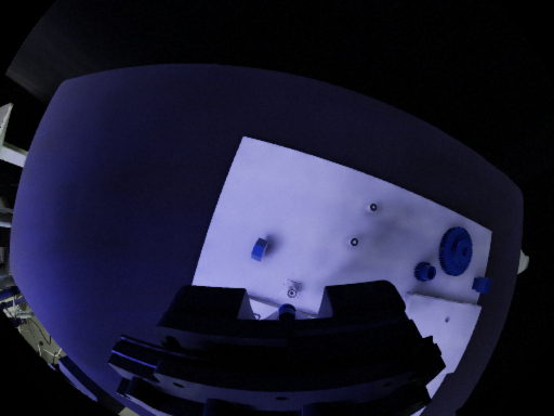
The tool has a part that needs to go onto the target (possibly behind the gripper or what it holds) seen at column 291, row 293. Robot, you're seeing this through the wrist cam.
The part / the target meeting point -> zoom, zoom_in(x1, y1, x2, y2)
zoom_in(250, 240, 360, 350)
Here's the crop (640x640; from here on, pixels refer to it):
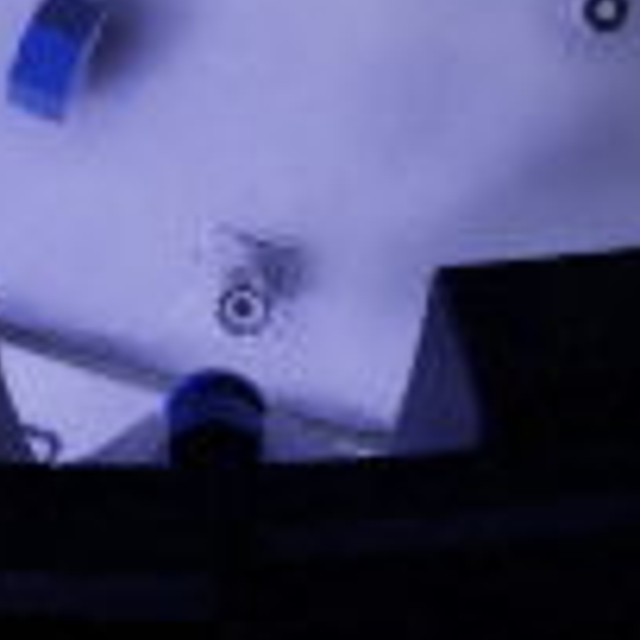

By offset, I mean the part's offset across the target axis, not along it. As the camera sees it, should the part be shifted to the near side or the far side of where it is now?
the near side

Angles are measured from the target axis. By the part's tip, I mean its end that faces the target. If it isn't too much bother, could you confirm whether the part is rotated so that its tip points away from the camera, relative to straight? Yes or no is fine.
No

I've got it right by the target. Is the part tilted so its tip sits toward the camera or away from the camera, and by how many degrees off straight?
Tip toward the camera, 10°
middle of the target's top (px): [243, 312]
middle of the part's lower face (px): [215, 412]
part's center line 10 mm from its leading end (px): [217, 448]
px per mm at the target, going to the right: 6.3
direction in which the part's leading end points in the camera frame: [0.03, -0.02, 1.00]

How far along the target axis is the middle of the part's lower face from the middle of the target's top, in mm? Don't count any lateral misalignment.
Can't tell exactly at this size: about 14 to 35 mm. A closer look would help.
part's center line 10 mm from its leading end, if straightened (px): [216, 437]
